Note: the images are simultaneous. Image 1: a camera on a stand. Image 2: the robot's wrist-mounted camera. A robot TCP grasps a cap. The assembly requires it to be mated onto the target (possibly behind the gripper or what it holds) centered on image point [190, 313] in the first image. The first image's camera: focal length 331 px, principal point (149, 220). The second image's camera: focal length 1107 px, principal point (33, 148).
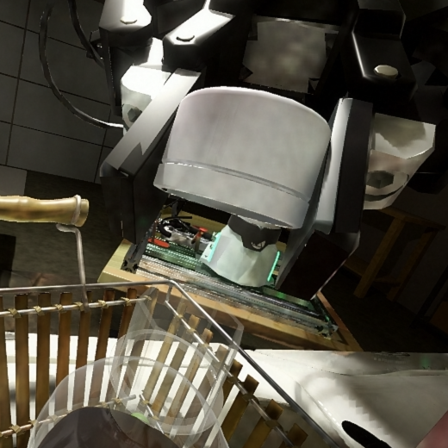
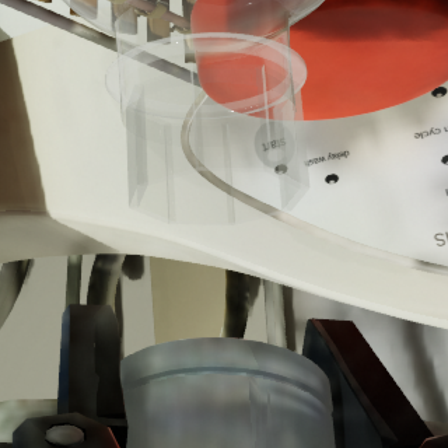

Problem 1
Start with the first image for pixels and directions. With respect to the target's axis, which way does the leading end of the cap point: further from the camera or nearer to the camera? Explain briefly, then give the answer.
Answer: If it were straight, the cap would be seen about 78° from end-on
It's seen about 93° from end-on
Its rear end leans 93 - 78 = 15° further from the camera, so its leading end points nearer to the camera
Final answer: nearer

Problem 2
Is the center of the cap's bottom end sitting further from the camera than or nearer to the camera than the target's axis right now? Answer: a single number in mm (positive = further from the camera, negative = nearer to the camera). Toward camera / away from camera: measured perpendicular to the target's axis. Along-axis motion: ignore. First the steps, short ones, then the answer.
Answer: The first image: leading end at (223, 207), target at (190, 313)
The second image: leading end at (216, 388), target at (216, 198)
Let g be the gap along the axis, d the offset away from the first image's camera, and s the offset to the right in the first image
s ≈ -1.4 mm
In the first image it looks 22.1 mm out along the axis: 0.86 g + 0.5 d = 22.1
In the second image it looks 26.5 mm out along the axis: 0.94 g - 0.33 d + 0.04 s = 26.5
Solving: g = 27.3 mm, d = -2.7 mm
Final answer: -2.7

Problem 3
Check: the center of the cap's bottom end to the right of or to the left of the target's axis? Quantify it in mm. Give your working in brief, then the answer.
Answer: Leading end at (223, 207), target at (190, 313)
Gap along the axis ≈ 27.2 mm
Pushed straight on, it lands at (183, 316)
Its miss has a component of 6.2 px to the left
Scale that way ≈ 4.36 px/mm
Offset = 6.2 / 4.36 = 1.4 mm
Final answer: 1.4 mm left

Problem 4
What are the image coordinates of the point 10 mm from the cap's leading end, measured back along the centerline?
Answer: (238, 160)

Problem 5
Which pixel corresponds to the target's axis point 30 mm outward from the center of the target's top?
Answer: (235, 194)

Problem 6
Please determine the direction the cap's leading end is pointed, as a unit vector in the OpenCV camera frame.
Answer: [-0.30, 0.95, 0.04]

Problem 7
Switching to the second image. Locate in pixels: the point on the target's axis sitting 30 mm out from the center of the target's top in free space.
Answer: (229, 405)

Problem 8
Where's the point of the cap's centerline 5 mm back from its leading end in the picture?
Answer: (217, 422)

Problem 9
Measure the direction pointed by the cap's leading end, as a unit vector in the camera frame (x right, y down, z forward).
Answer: [0.06, -0.80, 0.60]

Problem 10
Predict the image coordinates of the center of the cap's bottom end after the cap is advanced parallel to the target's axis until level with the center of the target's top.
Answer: (204, 204)

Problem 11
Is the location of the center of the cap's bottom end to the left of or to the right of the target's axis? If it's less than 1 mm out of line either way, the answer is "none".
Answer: left

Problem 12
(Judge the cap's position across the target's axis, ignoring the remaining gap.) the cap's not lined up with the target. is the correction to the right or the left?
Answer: to the right
